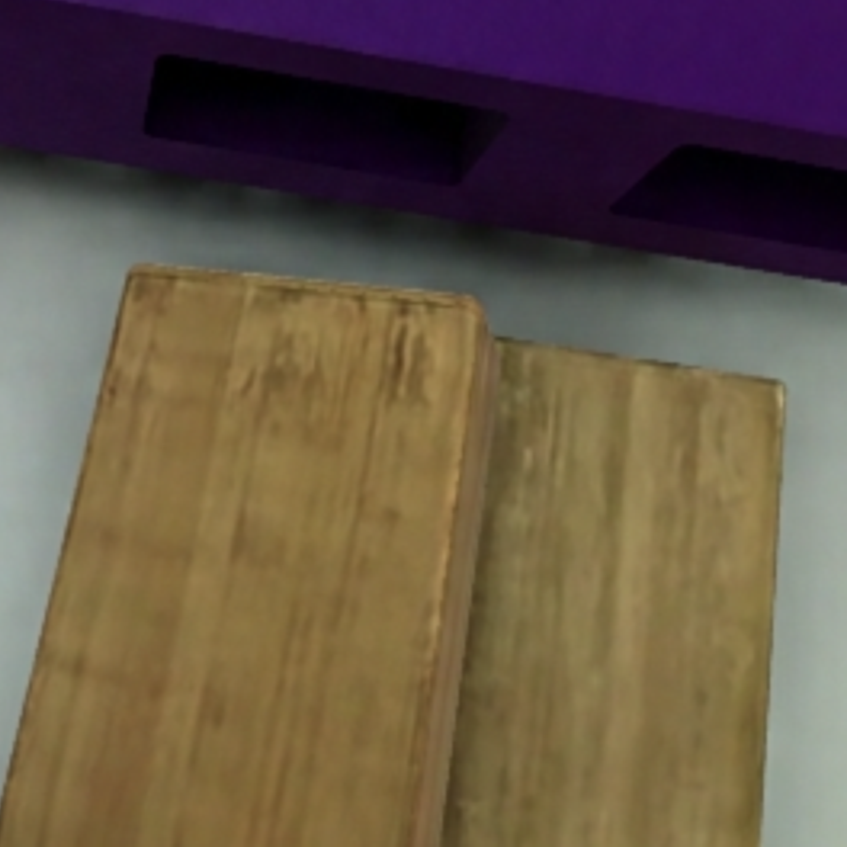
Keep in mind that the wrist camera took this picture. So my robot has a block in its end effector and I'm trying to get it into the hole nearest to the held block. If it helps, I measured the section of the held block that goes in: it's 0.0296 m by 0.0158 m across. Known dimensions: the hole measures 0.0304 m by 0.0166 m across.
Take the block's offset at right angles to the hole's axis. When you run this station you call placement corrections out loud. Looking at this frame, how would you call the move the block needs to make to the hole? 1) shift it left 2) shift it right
1

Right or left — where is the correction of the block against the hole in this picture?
Left

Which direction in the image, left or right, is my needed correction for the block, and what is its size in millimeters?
Left, 1.6 mm

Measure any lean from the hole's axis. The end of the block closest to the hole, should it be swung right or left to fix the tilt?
It should be swung left.

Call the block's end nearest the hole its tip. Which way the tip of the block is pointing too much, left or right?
It points too much to the right.
